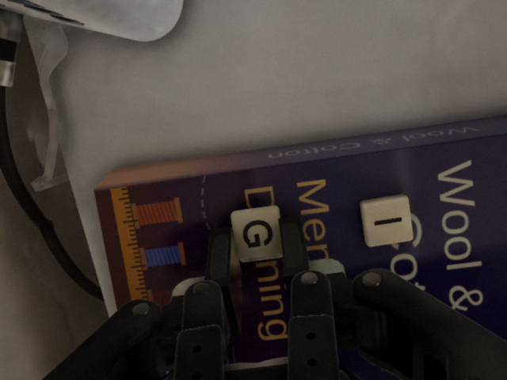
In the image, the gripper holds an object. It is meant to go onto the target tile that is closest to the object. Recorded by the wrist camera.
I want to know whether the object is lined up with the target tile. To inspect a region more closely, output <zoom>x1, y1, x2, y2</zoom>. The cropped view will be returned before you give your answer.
<zoom>190, 160, 310, 280</zoom>
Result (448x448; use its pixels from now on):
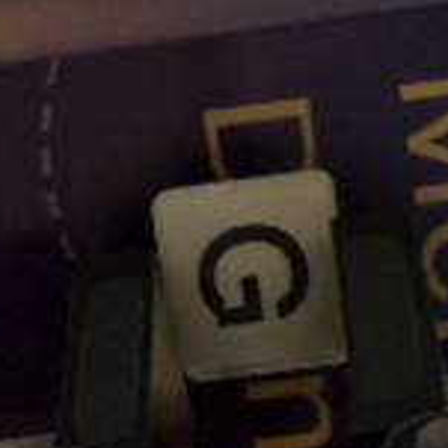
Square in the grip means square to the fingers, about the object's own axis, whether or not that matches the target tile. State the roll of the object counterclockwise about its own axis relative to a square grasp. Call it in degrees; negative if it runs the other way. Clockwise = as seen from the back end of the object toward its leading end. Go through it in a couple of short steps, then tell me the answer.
Across its leading end, its midline runs from [165, 279] to [343, 255]
Square in the fingers, that would run from [165, 279] to [343, 255]
So it's rolled about 0°
So: 0
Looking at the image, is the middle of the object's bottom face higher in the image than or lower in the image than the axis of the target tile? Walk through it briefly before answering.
Leading end at [254, 267], target tile at [259, 292]
Gap along the axis ≈ 5.9 mm
Pushed straight on, it lands at [255, 254]
Its miss has a component of 37.6 px toward the top of the picture
Scale that way ≈ 8.78 px/mm
Offset = 37.6 / 8.78 = 4.3 mm
So: Higher
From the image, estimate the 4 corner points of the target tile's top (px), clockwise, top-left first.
[158, 219], [334, 195], [358, 364], [185, 386]
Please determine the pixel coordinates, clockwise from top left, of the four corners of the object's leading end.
[152, 191], [331, 167], [355, 343], [177, 366]
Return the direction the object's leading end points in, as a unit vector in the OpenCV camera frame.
[0.04, -0.06, 1.00]
